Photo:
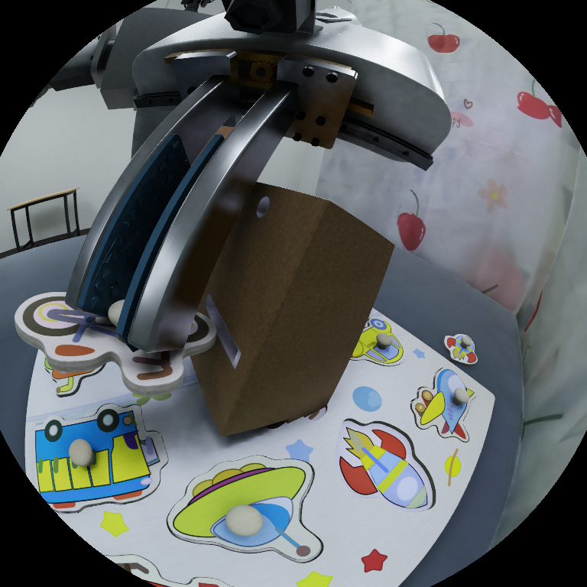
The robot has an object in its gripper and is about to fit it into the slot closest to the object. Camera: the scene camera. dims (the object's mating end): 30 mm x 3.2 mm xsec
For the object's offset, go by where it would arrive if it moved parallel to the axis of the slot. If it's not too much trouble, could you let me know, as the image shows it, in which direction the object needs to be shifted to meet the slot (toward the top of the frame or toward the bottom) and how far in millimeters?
Toward the top of the frame, 1 mm
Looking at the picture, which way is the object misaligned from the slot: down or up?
Down
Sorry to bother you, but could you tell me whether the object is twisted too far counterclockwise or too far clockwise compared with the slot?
Counterclockwise
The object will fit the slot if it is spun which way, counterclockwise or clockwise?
clockwise
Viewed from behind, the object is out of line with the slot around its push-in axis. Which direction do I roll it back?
Clockwise
